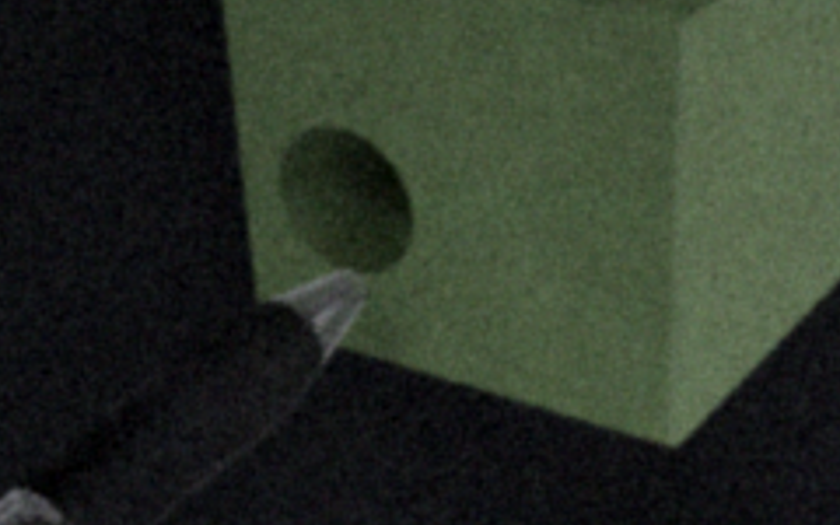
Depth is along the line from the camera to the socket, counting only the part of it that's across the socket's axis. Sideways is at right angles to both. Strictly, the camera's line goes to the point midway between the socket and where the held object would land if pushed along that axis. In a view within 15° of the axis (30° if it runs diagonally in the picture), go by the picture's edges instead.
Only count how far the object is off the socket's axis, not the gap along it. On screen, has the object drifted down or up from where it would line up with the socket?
Down
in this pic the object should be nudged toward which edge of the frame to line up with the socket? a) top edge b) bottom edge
a
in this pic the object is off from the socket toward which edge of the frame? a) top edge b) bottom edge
b
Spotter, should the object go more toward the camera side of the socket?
No
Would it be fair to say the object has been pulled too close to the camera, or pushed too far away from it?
pulled
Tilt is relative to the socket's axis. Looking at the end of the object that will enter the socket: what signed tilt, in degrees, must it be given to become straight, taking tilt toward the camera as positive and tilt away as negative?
-9°
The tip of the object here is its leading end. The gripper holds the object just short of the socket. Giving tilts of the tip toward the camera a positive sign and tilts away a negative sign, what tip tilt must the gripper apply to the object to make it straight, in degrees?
-9°
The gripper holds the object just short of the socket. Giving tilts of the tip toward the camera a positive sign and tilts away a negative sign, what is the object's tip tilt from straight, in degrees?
+9°
